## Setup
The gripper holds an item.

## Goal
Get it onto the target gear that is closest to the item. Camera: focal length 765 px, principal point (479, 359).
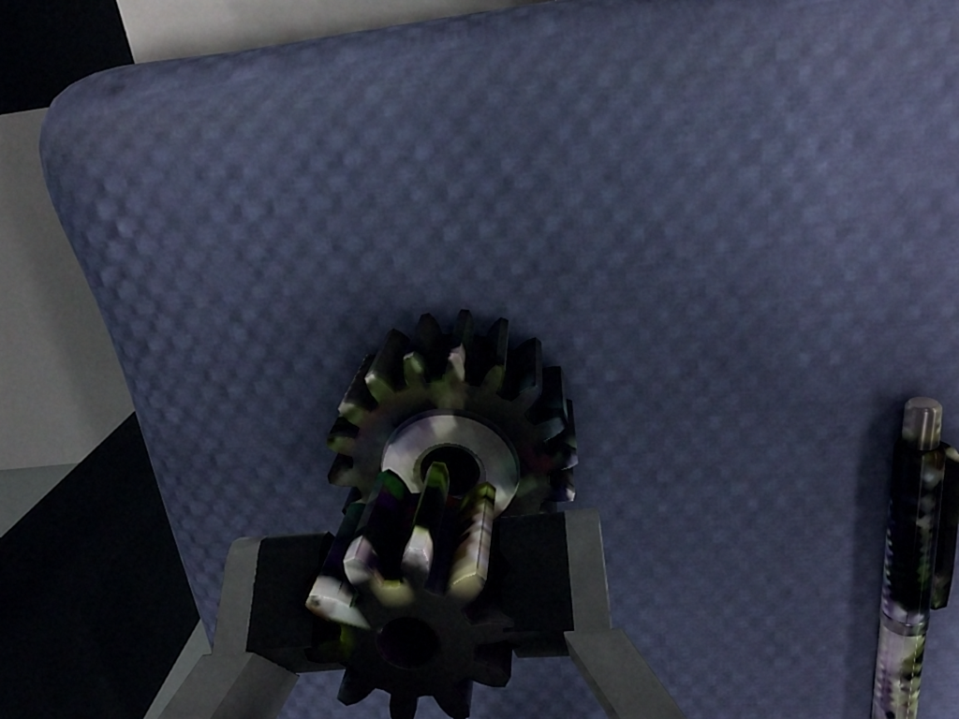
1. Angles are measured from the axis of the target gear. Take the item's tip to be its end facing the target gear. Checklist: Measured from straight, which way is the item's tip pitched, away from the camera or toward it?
The tip is pitched 3° away from the camera.
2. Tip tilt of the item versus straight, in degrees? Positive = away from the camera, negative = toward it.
+3°
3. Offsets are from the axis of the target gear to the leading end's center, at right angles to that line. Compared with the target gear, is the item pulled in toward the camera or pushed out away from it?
Pulled in
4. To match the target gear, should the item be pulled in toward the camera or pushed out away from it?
Pushed out
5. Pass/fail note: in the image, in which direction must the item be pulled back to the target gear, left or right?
Right
